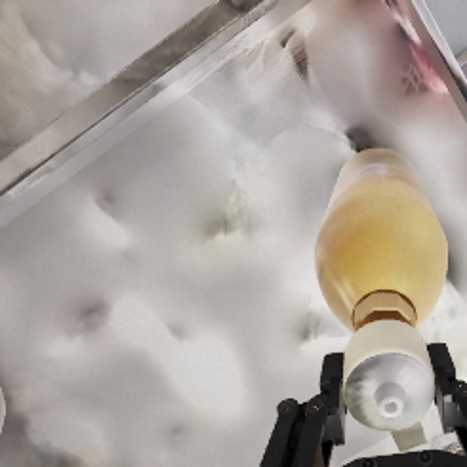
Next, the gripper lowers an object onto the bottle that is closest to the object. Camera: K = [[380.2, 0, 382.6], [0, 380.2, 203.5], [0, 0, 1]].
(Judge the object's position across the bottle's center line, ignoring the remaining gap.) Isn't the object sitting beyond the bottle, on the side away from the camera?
Yes
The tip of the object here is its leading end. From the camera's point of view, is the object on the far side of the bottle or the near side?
The far side
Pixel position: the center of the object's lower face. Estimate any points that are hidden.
(386, 356)
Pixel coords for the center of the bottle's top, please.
(384, 334)
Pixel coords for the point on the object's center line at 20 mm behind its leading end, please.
(388, 386)
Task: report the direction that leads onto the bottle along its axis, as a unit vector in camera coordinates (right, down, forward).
[-0.04, -0.29, 0.96]
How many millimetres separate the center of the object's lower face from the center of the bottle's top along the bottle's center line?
12.5 mm
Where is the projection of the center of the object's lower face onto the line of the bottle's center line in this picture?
(386, 352)
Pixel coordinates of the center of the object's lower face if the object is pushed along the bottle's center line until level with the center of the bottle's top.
(384, 338)
